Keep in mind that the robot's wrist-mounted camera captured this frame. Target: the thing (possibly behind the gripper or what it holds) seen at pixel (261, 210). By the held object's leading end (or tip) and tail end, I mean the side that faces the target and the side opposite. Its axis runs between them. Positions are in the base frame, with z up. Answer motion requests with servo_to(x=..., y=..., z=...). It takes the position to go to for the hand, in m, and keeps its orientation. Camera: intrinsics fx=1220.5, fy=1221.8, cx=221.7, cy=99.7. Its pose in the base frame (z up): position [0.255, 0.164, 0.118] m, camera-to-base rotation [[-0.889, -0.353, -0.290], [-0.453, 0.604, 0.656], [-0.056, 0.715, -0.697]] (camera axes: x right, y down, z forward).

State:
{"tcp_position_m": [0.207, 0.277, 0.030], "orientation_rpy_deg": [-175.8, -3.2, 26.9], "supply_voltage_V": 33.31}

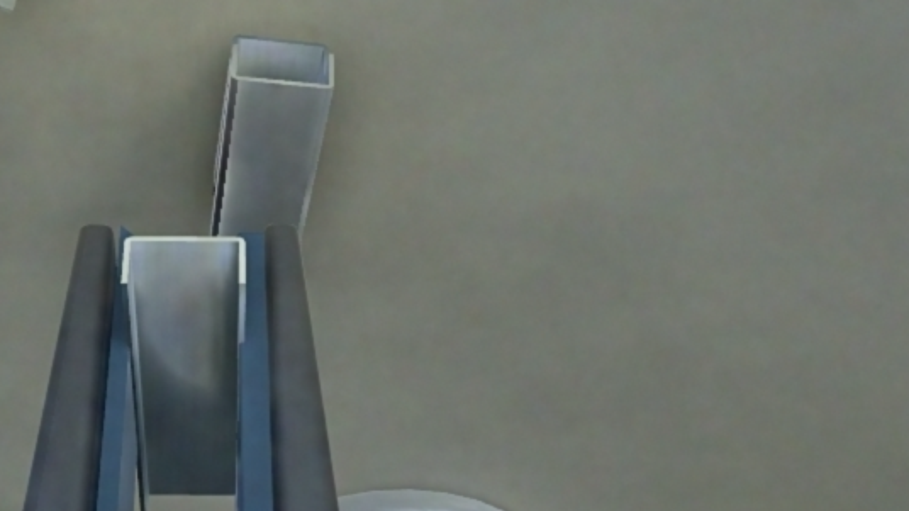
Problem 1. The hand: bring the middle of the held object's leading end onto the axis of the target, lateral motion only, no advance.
servo_to(x=0.199, y=0.275, z=0.030)
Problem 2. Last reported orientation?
[-175.8, -3.2, 26.9]
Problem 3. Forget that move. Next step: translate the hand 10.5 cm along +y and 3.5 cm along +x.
servo_to(x=0.242, y=0.382, z=0.030)
